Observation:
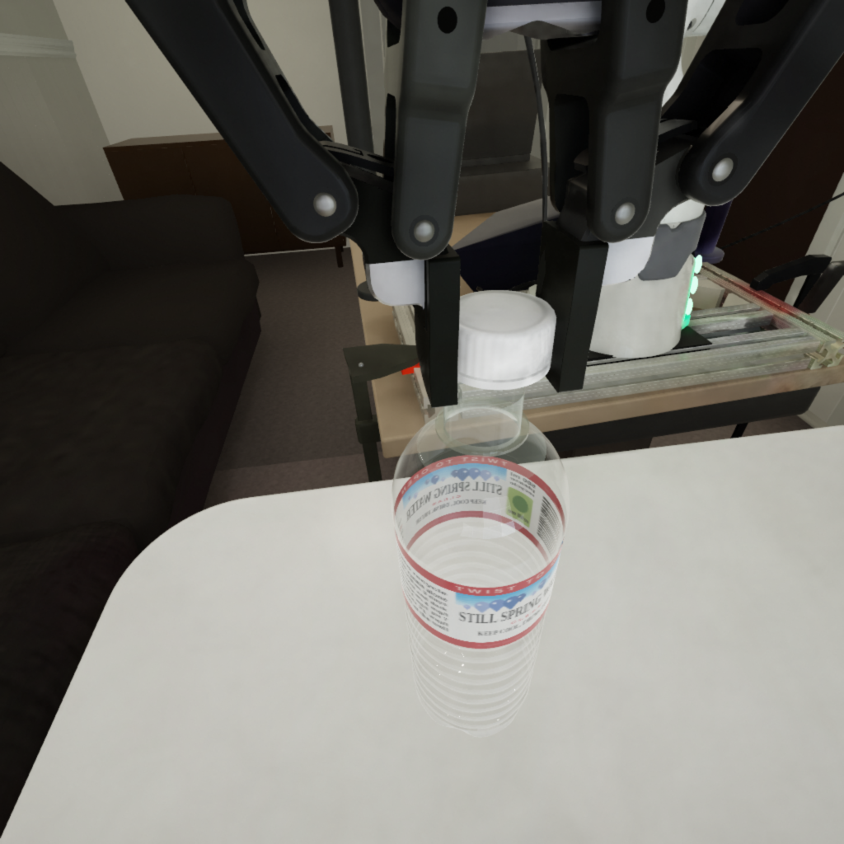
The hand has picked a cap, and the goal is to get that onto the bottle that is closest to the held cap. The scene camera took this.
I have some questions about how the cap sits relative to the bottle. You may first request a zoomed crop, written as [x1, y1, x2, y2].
[340, 250, 620, 530]
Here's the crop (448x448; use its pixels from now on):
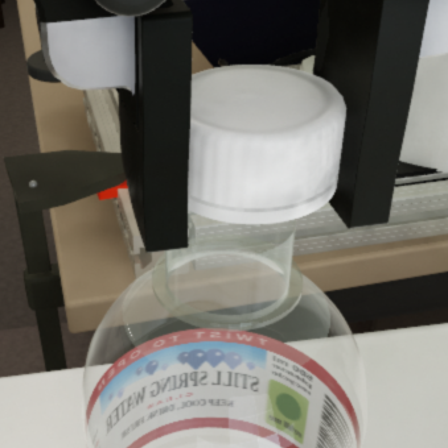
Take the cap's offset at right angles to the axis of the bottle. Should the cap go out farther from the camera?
Yes
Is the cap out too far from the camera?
No
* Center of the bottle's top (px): [226, 275]
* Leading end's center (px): [249, 177]
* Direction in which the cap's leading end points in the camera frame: [0.04, 0.78, 0.62]
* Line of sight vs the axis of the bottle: 52 degrees
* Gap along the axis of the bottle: 26 mm
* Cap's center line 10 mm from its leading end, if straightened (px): [252, 123]
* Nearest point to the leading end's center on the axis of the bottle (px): [231, 157]
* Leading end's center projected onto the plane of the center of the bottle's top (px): [241, 298]
